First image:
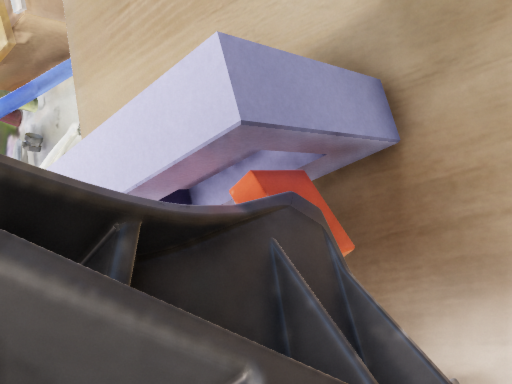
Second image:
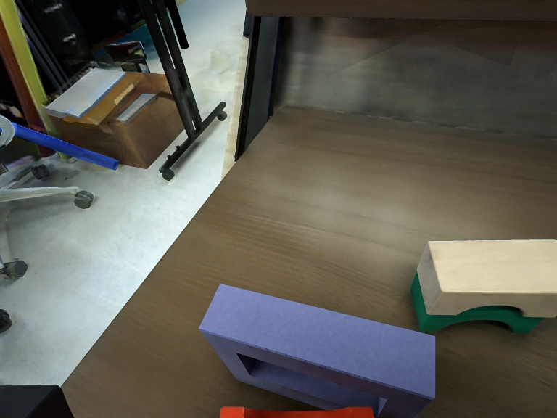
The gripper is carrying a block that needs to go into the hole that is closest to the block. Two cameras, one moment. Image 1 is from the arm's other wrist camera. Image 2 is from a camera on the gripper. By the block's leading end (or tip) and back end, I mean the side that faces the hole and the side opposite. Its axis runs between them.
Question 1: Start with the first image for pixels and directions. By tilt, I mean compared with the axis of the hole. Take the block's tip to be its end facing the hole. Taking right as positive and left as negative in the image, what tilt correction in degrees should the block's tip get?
16°
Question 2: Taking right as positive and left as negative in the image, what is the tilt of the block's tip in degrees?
-16°
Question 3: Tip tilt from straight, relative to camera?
8° away from the camera.
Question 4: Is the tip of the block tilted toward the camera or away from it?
away
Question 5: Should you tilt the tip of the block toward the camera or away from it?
toward
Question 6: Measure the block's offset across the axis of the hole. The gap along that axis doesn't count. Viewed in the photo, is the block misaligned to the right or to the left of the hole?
Left
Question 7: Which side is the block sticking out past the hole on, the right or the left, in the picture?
left
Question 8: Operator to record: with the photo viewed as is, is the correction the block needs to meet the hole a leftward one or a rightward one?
Rightward
